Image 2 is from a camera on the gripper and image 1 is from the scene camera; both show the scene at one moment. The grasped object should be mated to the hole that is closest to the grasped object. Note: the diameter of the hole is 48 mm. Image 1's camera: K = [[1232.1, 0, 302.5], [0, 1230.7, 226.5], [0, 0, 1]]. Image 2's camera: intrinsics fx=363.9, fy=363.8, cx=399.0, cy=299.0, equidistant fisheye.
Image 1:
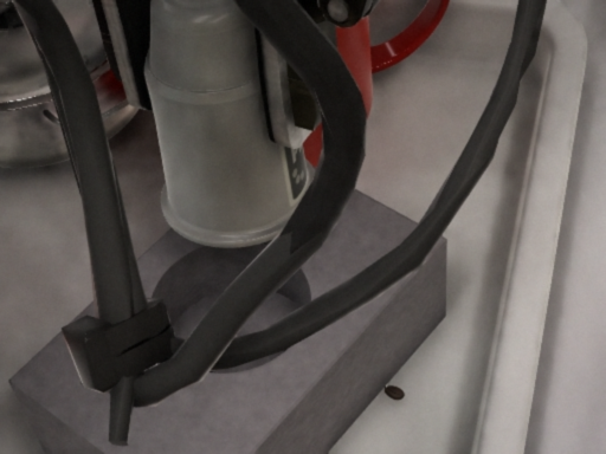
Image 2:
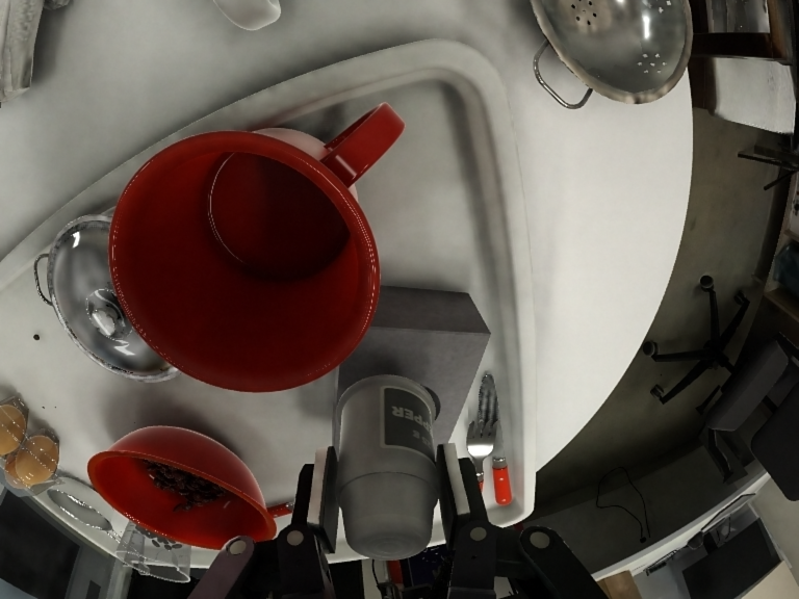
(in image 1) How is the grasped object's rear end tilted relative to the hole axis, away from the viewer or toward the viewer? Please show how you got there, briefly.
If it were straight, the grasped object would be seen about 41° from end-on
It's seen about 50° from end-on
Its rear end leans 50 - 41 = 9° away from the viewer, so its leading end points toward the viewer
=> Away

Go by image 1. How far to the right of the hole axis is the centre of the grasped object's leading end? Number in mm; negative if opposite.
+9.2

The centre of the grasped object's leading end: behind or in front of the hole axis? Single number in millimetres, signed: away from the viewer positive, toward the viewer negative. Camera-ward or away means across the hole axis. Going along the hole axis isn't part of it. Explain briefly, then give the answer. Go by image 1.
Image 1: leading end at (240, 195), hole at (230, 303)
Image 2: leading end at (386, 412), hole at (398, 412)
Let g be the gap along the axis, d the offset away from image 1's camera, and s the offset to the right in image 1
s ≈ 9.2 mm
In image 1 it looks 30.5 mm out along the axis: 0.59 g + 0.8 d - 0.02 s = 30.5
In image 2 it looks -0.9 mm out along the axis: 0.76 g - 0.54 d - 0.37 s = -0.9
Solving: g = 20.0 mm, d = 23.6 mm
=> +23.6
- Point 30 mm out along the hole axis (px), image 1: (216, 240)
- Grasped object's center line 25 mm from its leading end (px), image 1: (228, 128)
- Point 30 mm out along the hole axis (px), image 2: (405, 456)
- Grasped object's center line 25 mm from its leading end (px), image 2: (386, 451)
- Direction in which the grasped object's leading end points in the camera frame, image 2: [-0.04, -0.41, 0.91]
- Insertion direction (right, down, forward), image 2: [-0.12, -0.51, 0.85]
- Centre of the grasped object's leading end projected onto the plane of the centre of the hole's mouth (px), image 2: (382, 384)
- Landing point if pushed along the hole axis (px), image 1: (247, 237)
